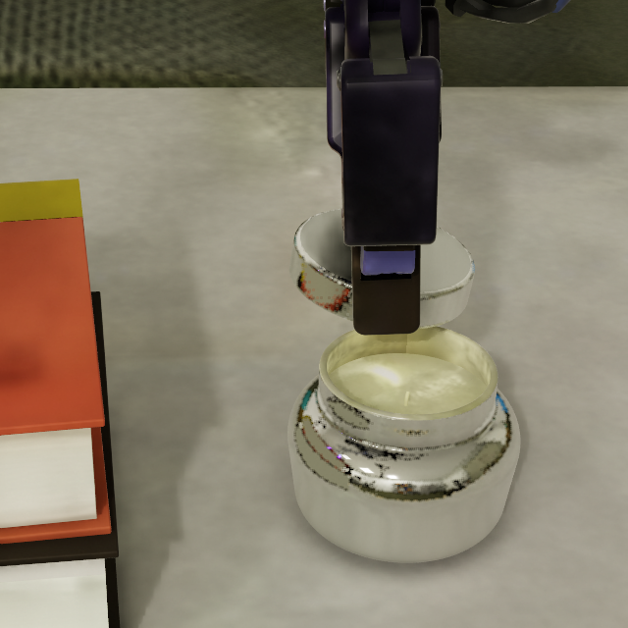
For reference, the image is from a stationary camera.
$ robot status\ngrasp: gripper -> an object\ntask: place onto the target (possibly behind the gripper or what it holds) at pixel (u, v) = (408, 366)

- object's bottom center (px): [378, 281]
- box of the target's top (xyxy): [318, 320, 498, 417]
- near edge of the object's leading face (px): [374, 326]
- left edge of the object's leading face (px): [289, 265]
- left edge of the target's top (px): [318, 360]
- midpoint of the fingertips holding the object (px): [380, 292]
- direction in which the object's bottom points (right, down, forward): [-0.16, 0.85, 0.50]
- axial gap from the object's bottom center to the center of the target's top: 19.6 mm

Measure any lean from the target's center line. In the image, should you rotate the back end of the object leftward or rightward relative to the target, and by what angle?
Leftward, 7°

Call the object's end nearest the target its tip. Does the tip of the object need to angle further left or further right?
Further right

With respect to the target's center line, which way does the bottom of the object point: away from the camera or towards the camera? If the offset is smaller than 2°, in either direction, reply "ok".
ok

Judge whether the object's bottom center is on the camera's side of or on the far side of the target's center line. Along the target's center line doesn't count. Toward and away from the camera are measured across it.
far side
